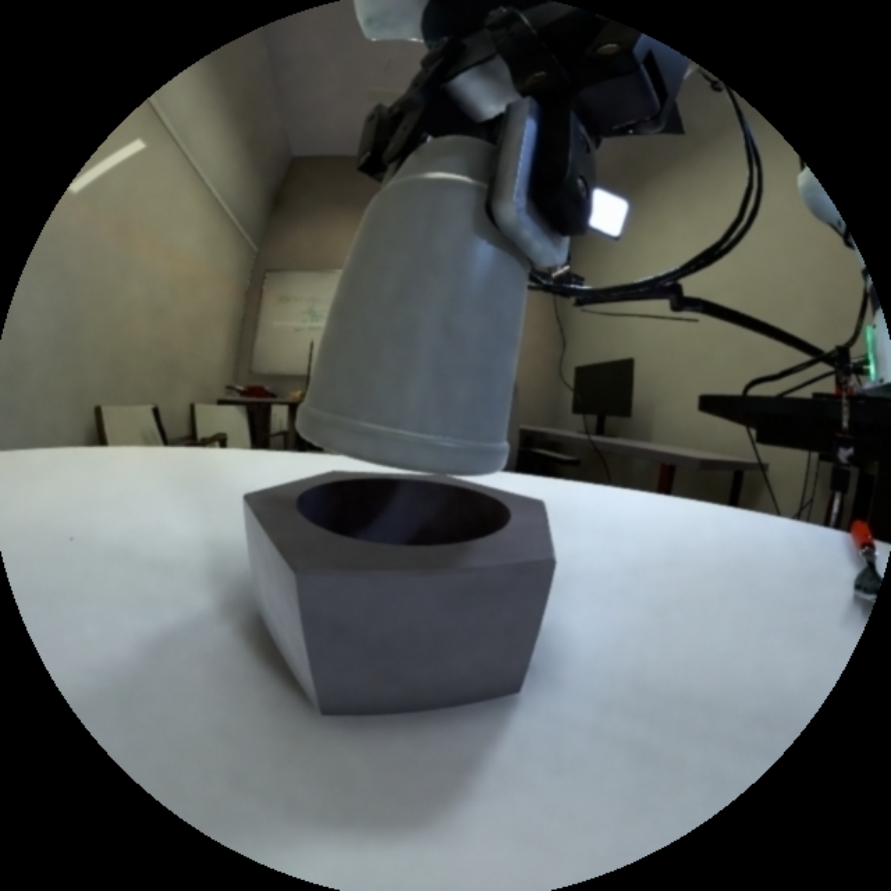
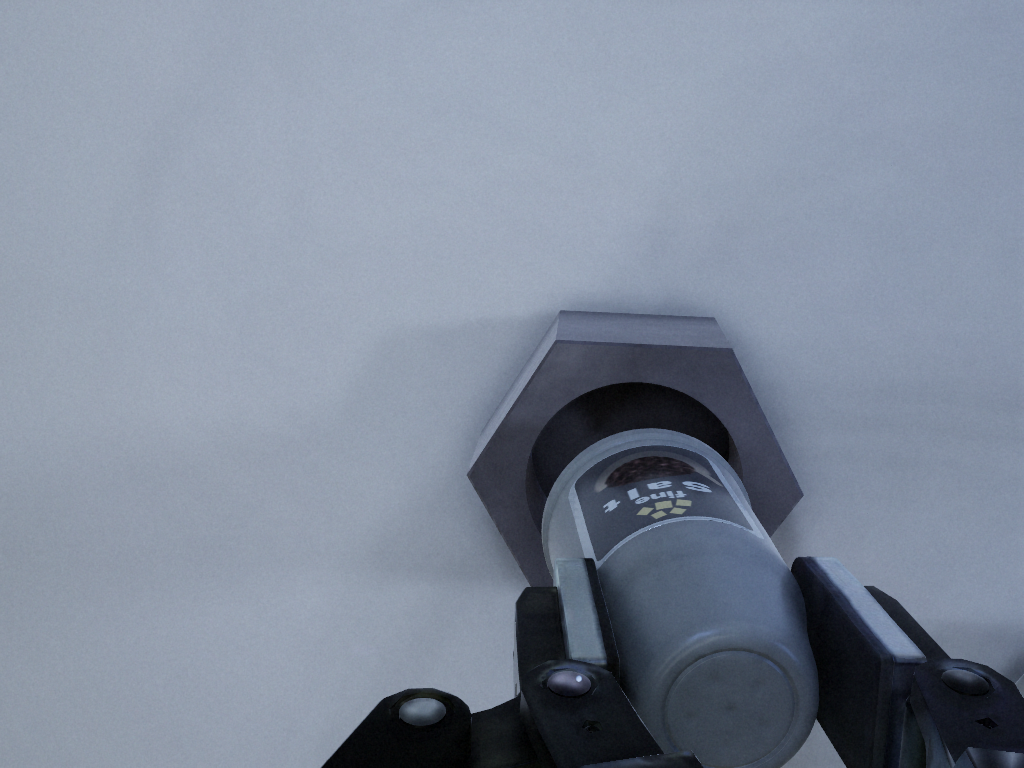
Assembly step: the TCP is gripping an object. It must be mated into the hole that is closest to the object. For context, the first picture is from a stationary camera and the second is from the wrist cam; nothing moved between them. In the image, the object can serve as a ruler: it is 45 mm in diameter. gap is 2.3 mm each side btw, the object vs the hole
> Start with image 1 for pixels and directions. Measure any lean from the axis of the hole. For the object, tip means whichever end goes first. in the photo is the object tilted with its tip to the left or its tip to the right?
left
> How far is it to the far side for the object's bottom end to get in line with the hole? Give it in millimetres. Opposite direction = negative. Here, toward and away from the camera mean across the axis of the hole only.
4.0
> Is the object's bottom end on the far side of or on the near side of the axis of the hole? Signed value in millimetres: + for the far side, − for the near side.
-4.0
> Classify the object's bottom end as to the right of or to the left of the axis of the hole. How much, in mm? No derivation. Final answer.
left, 1.5 mm
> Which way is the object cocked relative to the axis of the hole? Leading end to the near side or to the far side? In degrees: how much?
far side, 3°
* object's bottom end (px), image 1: (400, 445)
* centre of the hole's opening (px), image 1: (403, 501)
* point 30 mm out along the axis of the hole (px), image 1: (413, 371)
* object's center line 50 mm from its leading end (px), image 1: (447, 231)
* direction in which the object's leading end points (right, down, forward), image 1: [-0.20, 0.97, 0.14]
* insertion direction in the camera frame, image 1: [-0.08, 0.99, 0.10]
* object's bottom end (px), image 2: (644, 526)
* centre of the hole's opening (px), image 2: (633, 486)
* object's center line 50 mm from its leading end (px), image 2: (696, 639)
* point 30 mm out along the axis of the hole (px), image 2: (639, 543)
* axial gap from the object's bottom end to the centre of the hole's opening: 13.5 mm
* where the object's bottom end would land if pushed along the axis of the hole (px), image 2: (641, 501)
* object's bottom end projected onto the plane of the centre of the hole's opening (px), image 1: (396, 506)
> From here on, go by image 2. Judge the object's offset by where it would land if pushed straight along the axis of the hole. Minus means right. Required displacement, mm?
1.5 mm
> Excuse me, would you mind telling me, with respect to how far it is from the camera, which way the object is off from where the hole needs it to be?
Too far from the camera
